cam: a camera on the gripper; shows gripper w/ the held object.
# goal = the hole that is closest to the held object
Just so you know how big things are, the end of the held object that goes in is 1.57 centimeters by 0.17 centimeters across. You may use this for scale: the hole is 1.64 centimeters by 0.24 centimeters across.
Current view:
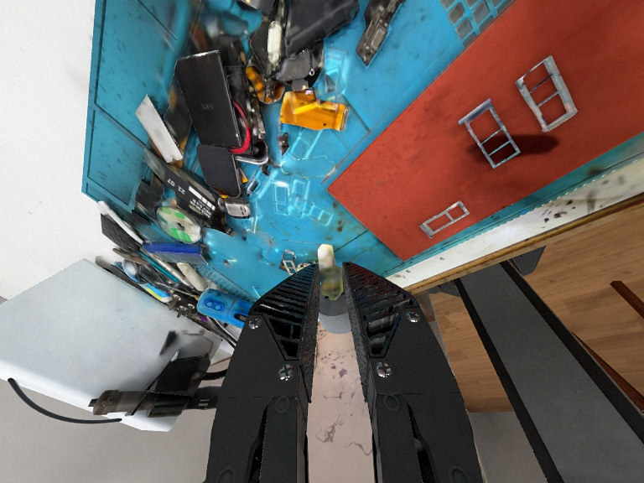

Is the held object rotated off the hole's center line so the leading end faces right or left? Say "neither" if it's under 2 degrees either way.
Left

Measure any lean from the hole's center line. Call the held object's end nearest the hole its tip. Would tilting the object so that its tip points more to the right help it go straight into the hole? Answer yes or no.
yes

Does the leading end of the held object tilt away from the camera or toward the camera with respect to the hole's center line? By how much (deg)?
Toward, 6 degrees

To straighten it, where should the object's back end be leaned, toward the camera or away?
It should be leaned toward the camera.

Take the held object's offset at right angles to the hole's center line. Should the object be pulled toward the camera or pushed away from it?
pushed

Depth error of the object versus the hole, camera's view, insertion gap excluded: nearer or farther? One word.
nearer

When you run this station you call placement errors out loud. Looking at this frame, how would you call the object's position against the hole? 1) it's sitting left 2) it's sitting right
1

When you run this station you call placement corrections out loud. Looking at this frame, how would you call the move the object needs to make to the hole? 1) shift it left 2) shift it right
2

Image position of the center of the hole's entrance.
[334, 295]

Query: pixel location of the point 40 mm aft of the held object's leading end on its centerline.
[323, 251]

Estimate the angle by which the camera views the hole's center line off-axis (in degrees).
42 degrees

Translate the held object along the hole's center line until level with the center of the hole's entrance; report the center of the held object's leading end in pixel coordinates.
[334, 300]

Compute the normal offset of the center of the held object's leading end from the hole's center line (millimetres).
5 mm
